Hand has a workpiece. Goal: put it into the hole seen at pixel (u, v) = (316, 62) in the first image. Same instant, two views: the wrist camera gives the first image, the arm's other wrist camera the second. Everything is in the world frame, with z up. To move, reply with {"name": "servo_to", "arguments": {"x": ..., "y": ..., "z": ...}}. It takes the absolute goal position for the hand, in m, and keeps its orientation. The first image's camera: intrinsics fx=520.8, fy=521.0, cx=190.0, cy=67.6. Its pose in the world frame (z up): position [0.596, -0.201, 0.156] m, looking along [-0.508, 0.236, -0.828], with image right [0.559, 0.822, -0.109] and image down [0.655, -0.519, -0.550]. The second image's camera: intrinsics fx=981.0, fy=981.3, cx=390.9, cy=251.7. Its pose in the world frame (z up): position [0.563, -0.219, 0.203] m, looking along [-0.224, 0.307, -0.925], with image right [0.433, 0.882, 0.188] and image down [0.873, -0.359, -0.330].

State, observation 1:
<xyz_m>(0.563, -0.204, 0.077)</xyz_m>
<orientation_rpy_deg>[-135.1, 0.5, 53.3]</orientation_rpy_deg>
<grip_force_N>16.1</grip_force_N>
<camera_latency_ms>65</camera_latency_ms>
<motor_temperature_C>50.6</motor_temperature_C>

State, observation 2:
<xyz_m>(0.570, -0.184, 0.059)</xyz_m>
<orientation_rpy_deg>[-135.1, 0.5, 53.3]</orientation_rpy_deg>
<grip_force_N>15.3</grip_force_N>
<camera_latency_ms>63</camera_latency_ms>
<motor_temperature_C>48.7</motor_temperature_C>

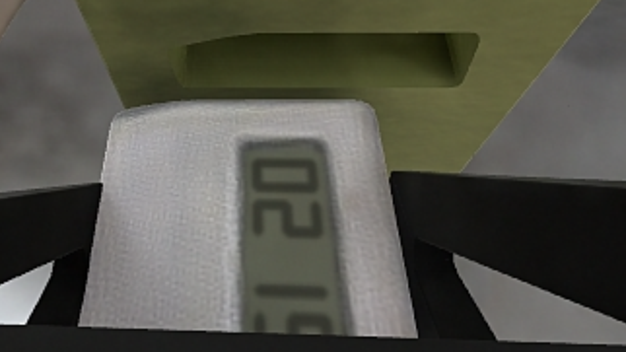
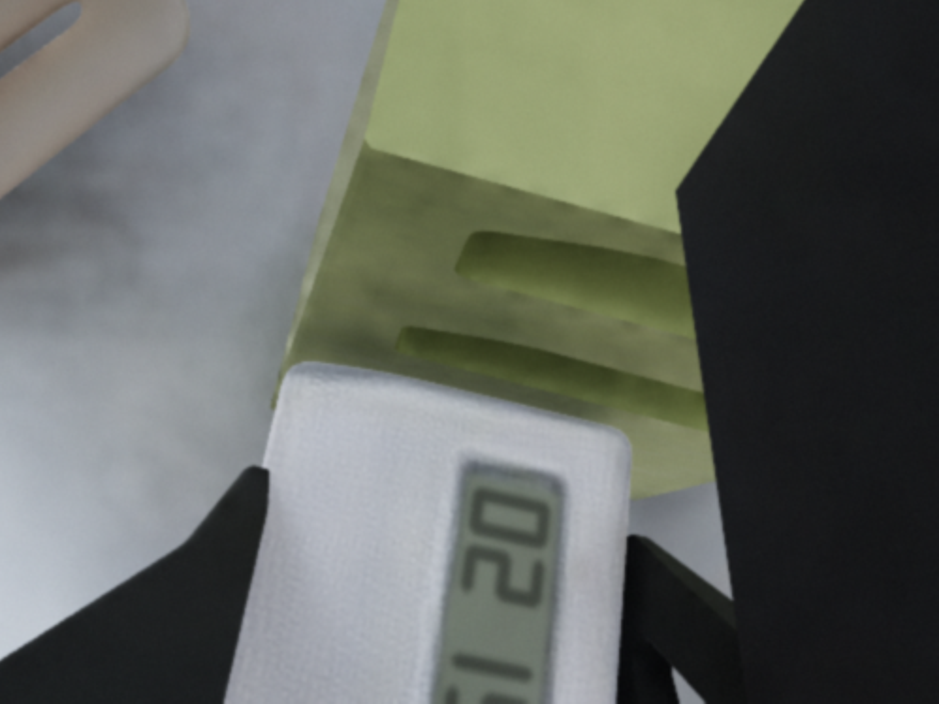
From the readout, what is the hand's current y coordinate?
-0.184 m
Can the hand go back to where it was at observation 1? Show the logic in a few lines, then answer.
Now at (0.570, -0.184, 0.059)
Move by (-0.007, -0.020, 0.018)
x: 0.570 - 0.007 = 0.563
y: -0.184 - 0.020 = -0.204
z: 0.059 + 0.018 = 0.077
So: {"name": "servo_to", "arguments": {"x": 0.563, "y": -0.204, "z": 0.077}}
